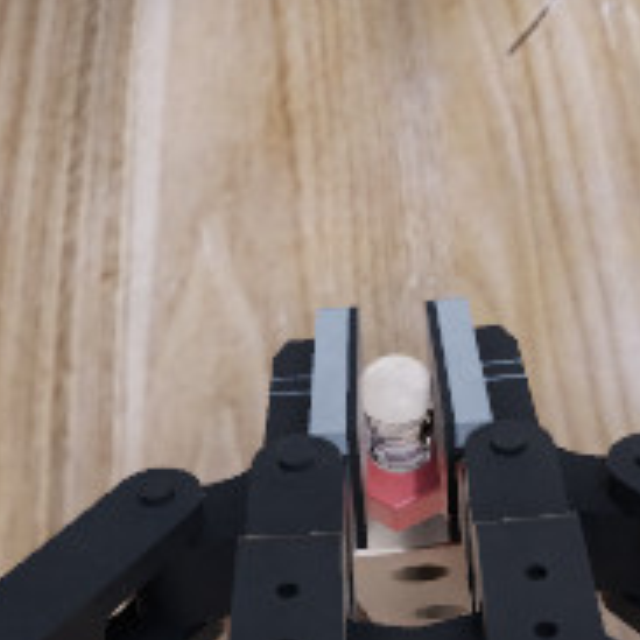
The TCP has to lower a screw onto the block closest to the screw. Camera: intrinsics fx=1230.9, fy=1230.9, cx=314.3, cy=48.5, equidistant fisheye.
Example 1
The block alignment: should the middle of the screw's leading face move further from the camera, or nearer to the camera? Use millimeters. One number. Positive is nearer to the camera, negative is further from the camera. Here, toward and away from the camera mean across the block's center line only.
-0.5
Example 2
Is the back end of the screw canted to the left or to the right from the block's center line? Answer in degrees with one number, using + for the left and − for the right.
-6.8
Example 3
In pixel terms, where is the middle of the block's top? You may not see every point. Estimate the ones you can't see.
[402, 473]
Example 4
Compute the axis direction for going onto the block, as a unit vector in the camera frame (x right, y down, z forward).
[0.20, 0.64, 0.74]
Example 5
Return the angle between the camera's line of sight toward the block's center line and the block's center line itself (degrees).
22.2°
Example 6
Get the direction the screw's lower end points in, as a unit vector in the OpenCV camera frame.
[0.08, 0.67, 0.74]
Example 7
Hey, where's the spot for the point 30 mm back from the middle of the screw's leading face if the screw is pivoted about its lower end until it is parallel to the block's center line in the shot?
[374, 401]
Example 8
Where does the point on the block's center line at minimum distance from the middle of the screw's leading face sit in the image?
[399, 465]
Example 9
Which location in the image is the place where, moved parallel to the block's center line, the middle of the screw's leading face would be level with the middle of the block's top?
[404, 475]
